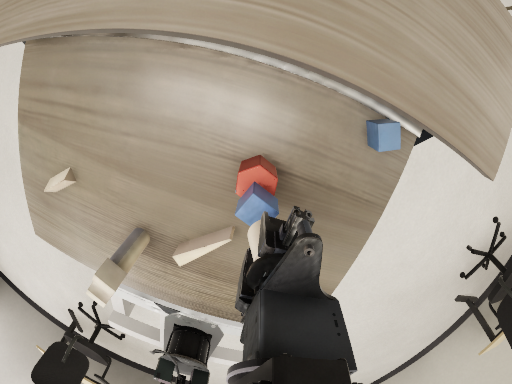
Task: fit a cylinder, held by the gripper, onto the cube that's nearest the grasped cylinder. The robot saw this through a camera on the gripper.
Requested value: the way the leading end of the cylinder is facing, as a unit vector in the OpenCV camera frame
[-0.19, -0.48, 0.86]

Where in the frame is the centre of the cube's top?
(256, 214)

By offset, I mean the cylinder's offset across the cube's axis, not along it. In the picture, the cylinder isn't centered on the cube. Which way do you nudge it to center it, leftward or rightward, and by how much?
Leftward, 7.7 mm

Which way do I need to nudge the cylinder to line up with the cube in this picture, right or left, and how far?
Left, 7.7 mm

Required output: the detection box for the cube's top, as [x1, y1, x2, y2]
[233, 193, 280, 234]

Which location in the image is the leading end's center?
(265, 233)

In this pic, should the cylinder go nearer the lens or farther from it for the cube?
Nearer

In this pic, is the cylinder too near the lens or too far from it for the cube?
Too far

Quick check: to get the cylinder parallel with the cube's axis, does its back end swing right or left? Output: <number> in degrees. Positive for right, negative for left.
-13

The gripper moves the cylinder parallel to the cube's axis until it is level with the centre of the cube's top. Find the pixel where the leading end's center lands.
(265, 217)

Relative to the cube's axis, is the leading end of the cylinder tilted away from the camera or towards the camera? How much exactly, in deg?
5 degrees towards
